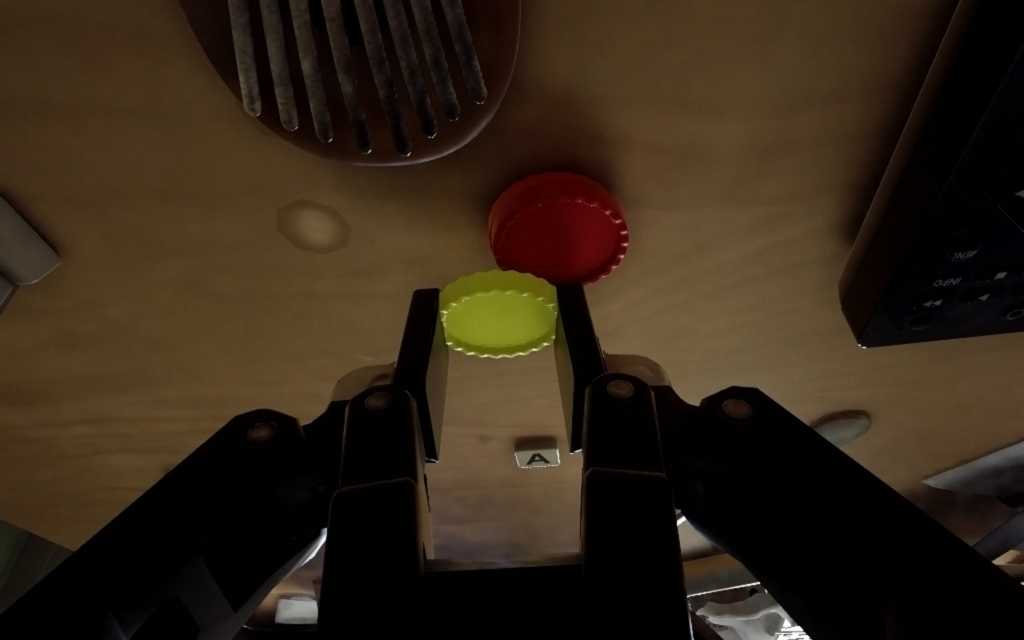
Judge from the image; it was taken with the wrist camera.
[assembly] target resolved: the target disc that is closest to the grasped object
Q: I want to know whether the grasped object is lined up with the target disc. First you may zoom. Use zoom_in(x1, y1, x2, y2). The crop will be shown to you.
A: zoom_in(220, 30, 660, 470)
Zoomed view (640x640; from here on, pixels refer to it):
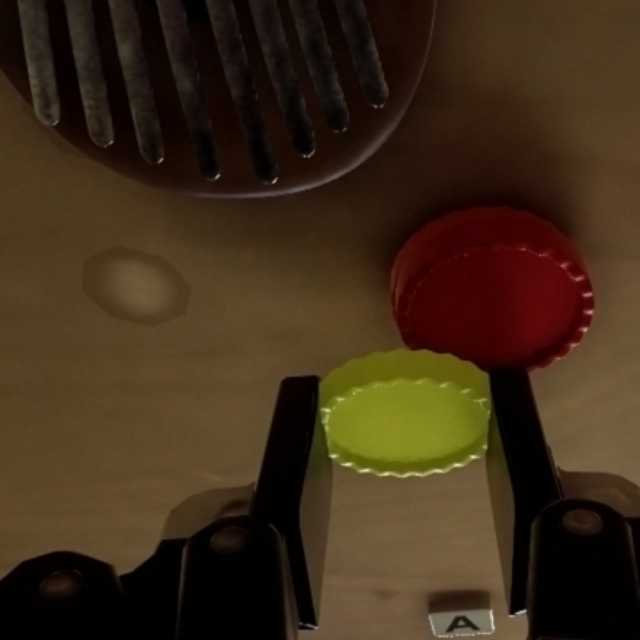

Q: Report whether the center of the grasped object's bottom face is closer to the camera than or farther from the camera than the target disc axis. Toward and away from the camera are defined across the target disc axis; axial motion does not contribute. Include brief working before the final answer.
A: Leading end at (406, 402), target disc at (495, 317)
Gap along the axis ≈ 5.0 mm
Pushed straight on, it lands at (405, 380)
Its miss has a component of 57.5 px farther from the camera
Scale that way ≈ 4.02 px/mm
Offset = 57.5 / 4.02 = 14.3 mm
=> Farther

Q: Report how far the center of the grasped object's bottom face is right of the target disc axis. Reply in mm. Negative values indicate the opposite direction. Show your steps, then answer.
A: Leading end at (406, 402), target disc at (495, 317)
Gap along the axis ≈ 5.0 mm
Pushed straight on, it lands at (405, 380)
Its miss has a component of 92.0 px left
Scale that way ≈ 5.97 px/mm
Offset = 92.0 / 5.97 = 15.4 mm
=> -15.4

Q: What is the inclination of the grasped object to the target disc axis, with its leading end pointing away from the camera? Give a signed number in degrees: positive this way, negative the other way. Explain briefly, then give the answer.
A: Leading end at (406, 402)
10 mm back along its center line: (407, 453)
If it were straight, that would be at (406, 450)
The difference has a component of 3.5 px farther from the camera
At about 3.52 px/mm, that's 3.5 / 3.52 = 1.0 mm
Its rear end leans asin(1.0 / 10) = 6° that way, so its leading end points closer to the camera
=> -6
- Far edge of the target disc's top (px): (494, 382)
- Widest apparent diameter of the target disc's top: 200 px
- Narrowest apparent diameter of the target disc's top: 140 px
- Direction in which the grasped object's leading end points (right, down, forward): [-0.04, -0.85, 0.52]
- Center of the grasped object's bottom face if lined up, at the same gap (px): (497, 341)
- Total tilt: 6°
